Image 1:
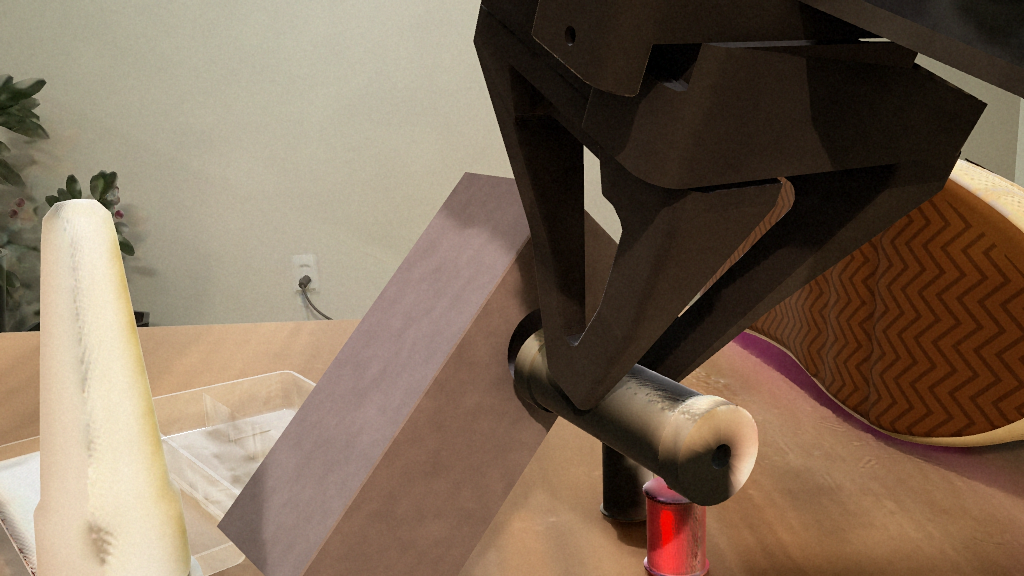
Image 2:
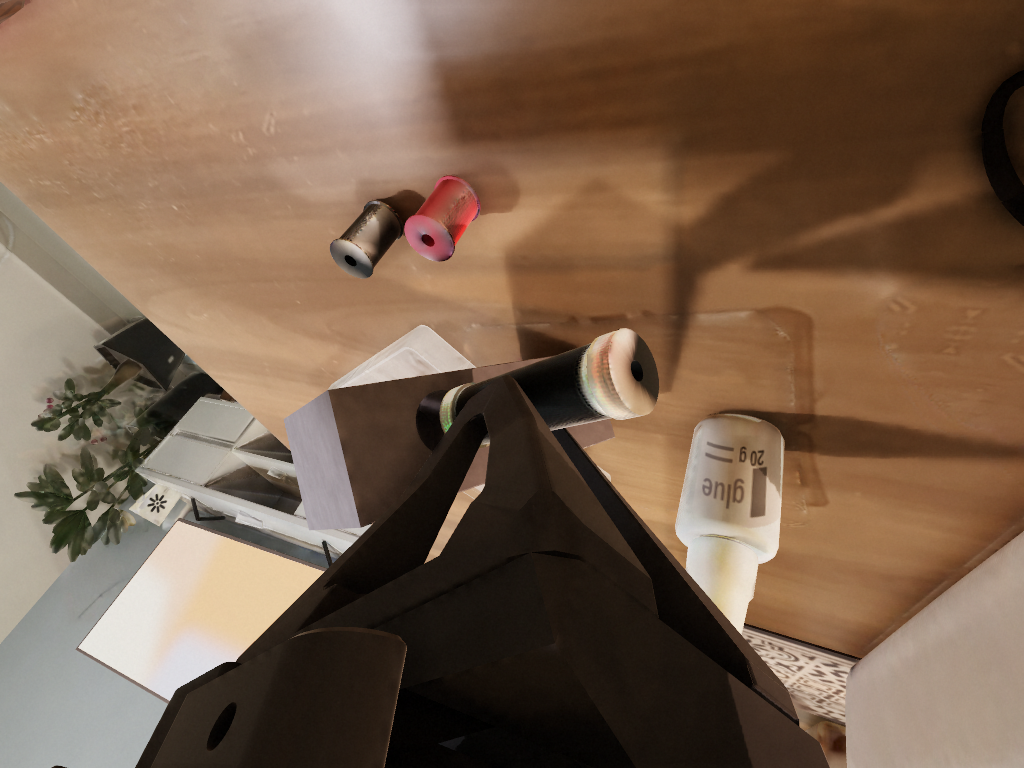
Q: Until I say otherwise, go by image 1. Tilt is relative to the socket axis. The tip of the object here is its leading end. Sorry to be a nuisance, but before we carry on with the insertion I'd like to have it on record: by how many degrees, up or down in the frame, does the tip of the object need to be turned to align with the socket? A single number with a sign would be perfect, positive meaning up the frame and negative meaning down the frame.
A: -4.6°

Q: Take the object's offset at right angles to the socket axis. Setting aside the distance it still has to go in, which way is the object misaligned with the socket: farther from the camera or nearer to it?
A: Nearer

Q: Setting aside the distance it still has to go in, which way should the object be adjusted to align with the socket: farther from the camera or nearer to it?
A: Farther

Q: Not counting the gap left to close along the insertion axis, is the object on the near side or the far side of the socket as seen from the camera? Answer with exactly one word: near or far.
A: near

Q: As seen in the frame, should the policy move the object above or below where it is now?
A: Above

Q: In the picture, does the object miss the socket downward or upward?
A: It misses downward in the picture.

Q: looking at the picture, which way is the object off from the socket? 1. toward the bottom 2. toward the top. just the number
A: 1

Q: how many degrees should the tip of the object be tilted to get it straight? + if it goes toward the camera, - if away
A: +3.0°

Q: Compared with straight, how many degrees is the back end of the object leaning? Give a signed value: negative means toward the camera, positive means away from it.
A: -3.0°
